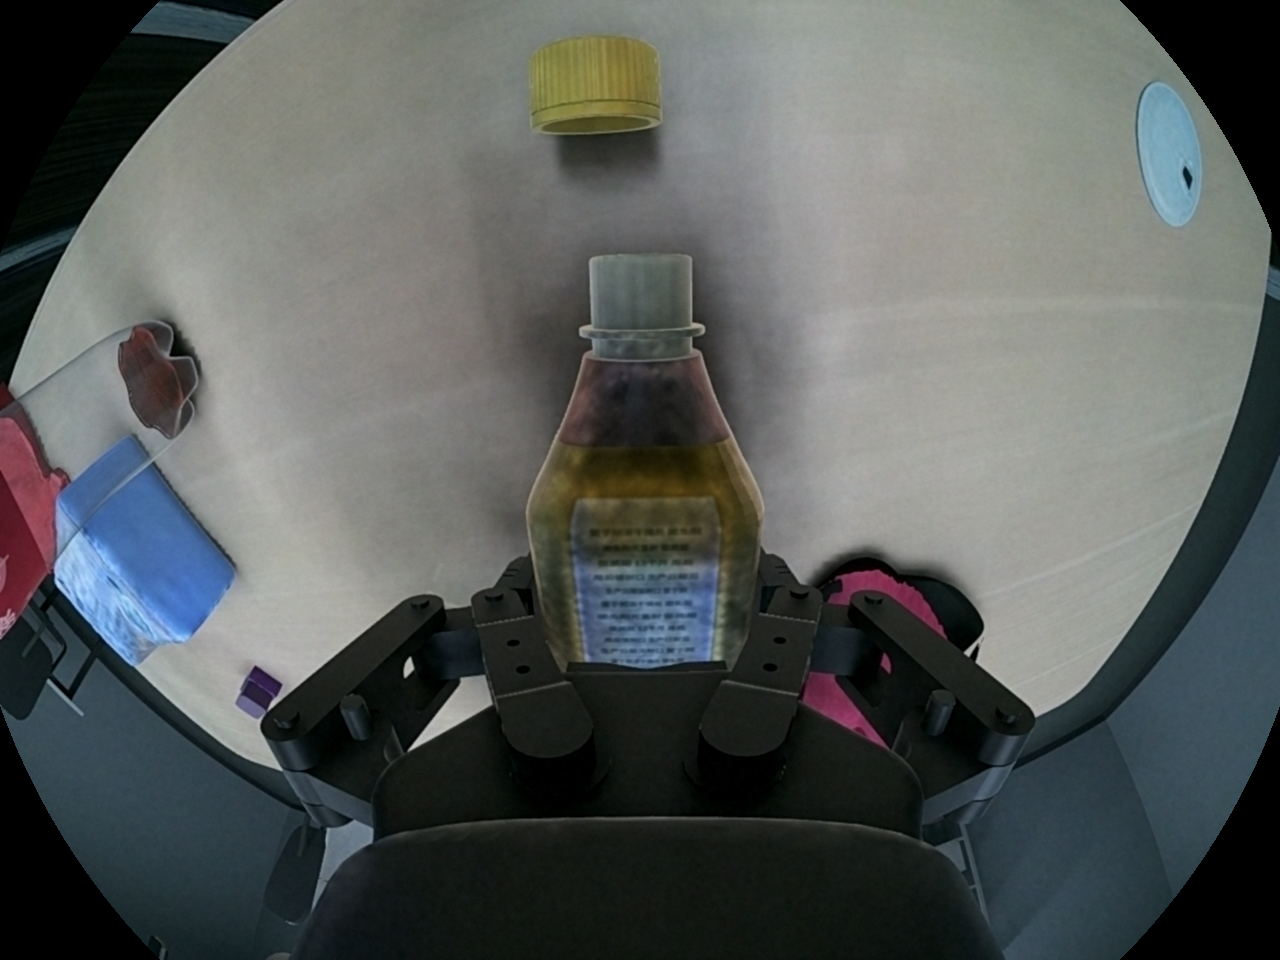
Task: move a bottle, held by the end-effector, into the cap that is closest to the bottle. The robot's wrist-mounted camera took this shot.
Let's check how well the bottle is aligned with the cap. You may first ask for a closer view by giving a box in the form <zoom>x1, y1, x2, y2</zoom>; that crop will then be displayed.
<zoom>360, 20, 910, 570</zoom>
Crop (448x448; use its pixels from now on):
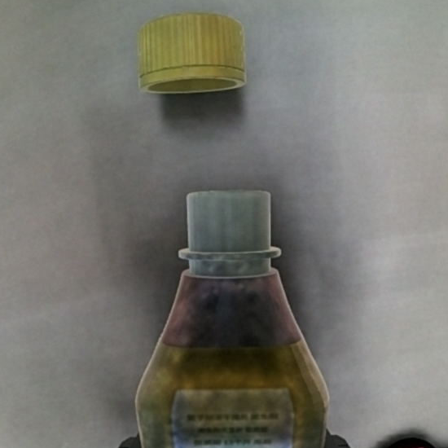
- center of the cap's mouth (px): [192, 85]
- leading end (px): [228, 192]
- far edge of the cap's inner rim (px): [194, 91]
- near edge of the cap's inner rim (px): [190, 78]
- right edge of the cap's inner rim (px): [237, 84]
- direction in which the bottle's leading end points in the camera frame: [-0.02, -0.91, -0.41]
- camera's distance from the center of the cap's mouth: 12.0 cm
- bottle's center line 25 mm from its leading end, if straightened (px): [230, 267]
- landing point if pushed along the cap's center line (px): [225, 85]

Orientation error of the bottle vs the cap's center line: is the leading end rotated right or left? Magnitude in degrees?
1° right

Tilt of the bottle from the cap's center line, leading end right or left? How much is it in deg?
1° right

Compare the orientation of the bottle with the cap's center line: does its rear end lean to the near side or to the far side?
near side

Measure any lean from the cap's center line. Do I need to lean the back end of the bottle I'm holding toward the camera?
No.
